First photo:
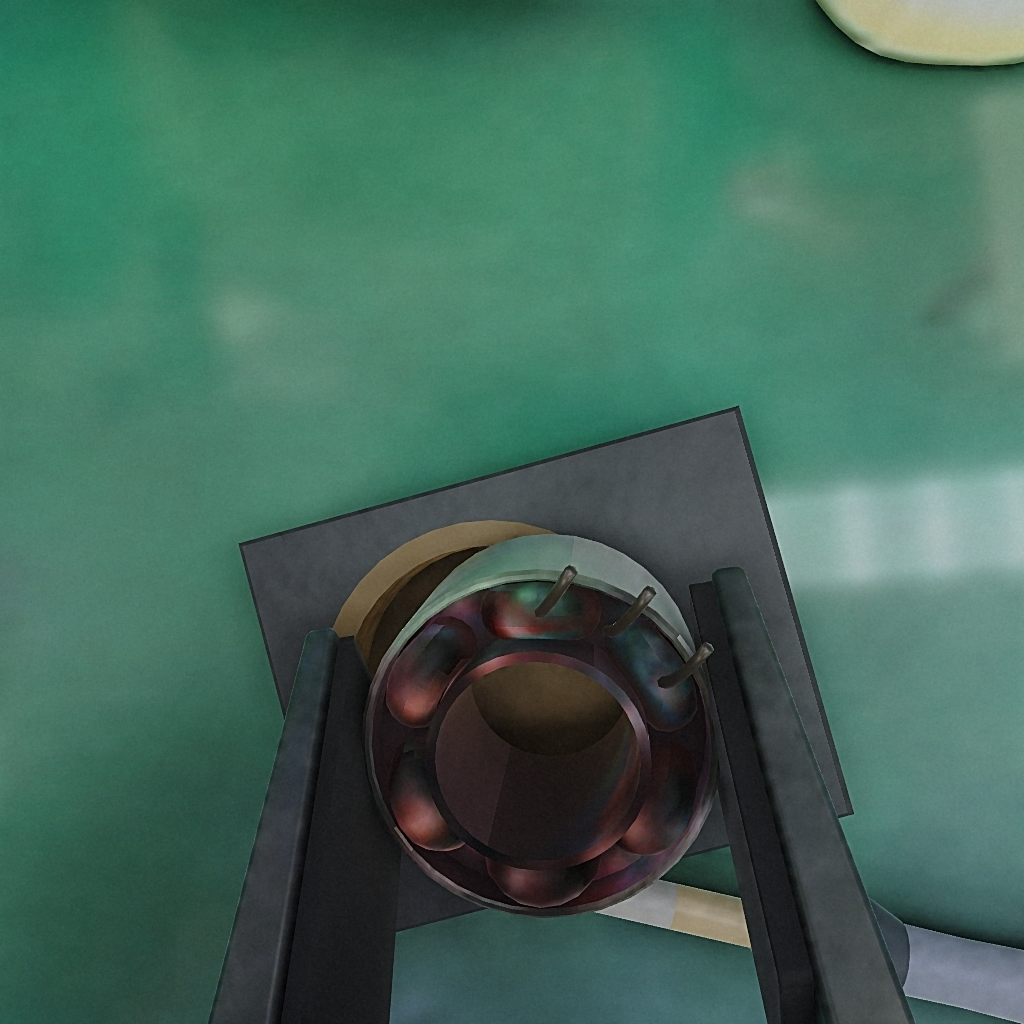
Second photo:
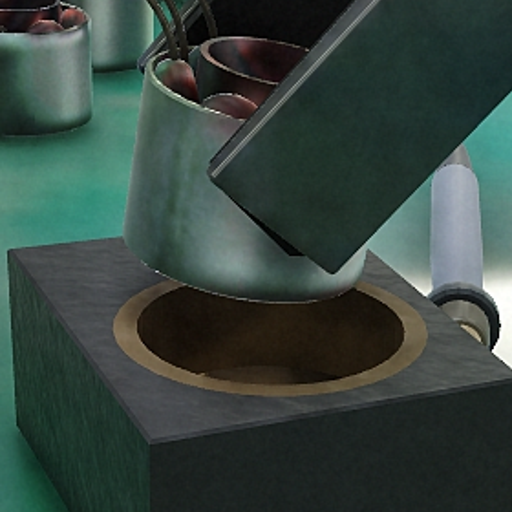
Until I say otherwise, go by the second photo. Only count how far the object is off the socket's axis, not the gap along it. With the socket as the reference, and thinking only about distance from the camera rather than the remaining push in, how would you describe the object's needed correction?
Closer to the camera
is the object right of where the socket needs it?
no
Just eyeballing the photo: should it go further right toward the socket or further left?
It should go further right.
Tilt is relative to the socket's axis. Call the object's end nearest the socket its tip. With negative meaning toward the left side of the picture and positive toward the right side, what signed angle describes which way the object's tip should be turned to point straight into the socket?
+8°
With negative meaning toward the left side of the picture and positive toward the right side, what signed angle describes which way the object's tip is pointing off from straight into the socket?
-8°
